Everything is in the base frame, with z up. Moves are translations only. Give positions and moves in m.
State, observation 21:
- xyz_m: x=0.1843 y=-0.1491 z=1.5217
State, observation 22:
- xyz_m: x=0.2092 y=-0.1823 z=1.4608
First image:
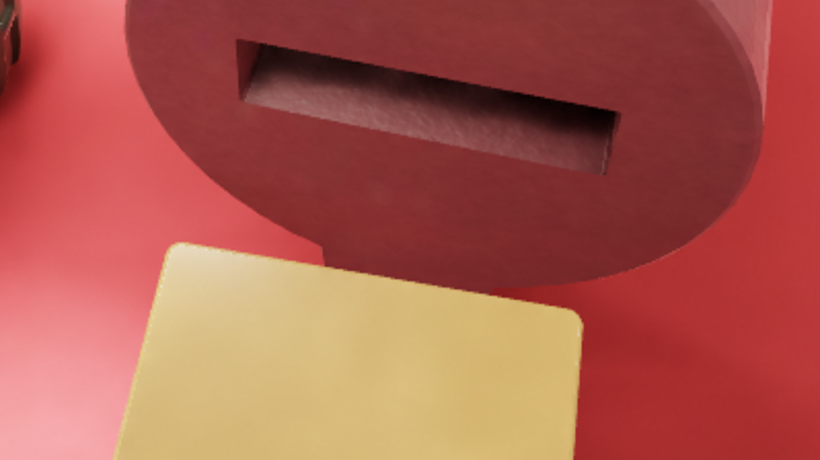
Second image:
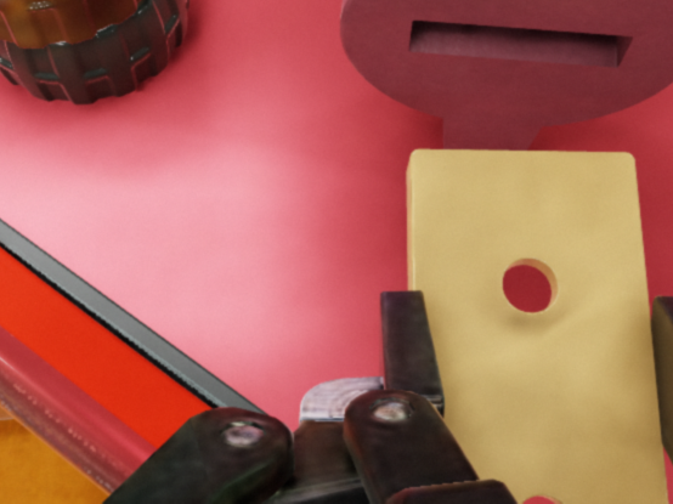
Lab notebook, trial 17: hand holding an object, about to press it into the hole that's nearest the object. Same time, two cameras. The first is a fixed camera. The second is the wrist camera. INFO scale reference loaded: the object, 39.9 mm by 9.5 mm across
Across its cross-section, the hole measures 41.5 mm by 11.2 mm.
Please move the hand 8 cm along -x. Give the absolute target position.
x=0.1292 y=-0.1823 z=1.4608
